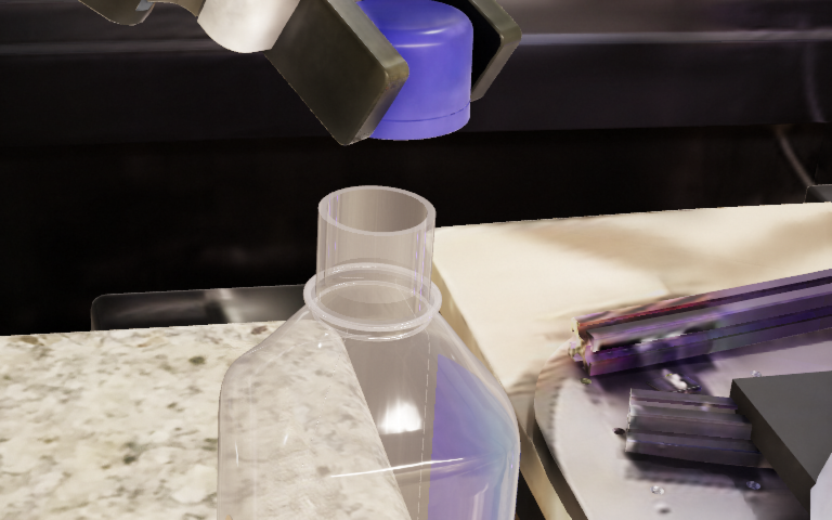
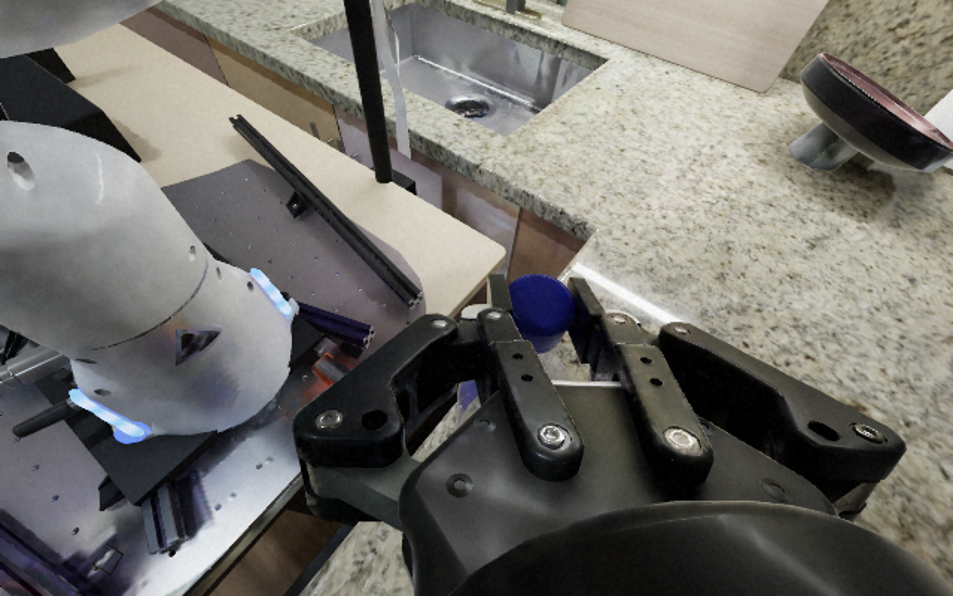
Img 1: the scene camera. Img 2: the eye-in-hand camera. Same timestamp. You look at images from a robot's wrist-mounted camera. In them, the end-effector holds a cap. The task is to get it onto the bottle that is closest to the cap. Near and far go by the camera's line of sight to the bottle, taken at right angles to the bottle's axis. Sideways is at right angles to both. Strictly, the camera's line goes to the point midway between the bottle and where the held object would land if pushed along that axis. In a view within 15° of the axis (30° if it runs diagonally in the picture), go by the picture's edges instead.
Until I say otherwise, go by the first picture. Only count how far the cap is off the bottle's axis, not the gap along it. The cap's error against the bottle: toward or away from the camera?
Away

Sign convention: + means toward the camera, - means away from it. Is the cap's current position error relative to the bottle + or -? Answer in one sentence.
The error is -.

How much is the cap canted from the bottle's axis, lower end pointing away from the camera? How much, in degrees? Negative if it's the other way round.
-3

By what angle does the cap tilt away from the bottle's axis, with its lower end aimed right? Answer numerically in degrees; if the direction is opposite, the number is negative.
3

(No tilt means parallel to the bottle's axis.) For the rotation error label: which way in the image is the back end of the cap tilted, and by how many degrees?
Left, 3°

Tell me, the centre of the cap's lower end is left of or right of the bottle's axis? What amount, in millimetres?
3.3 mm right

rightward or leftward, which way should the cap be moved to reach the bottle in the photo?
leftward

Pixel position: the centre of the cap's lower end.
[398, 116]

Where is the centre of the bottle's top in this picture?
[377, 210]

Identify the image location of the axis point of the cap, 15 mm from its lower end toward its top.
[399, 47]

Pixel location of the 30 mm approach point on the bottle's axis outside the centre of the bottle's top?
[384, 78]

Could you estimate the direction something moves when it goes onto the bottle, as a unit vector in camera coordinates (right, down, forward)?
[-0.06, 0.89, 0.45]

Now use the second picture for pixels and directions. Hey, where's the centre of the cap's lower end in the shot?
[531, 324]

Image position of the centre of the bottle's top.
[531, 348]

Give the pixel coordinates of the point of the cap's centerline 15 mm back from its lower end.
[537, 308]

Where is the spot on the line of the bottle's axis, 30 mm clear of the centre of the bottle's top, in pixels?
[543, 317]

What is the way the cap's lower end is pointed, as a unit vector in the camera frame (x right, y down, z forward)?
[-0.05, 0.51, 0.86]

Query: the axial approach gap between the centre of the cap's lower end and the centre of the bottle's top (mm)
21.1

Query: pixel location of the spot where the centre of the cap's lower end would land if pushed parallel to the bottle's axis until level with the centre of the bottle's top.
[524, 345]

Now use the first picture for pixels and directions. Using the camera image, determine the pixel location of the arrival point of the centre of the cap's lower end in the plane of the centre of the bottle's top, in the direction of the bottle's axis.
[392, 207]

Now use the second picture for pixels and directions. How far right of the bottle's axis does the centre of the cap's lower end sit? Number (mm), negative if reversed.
-3.8
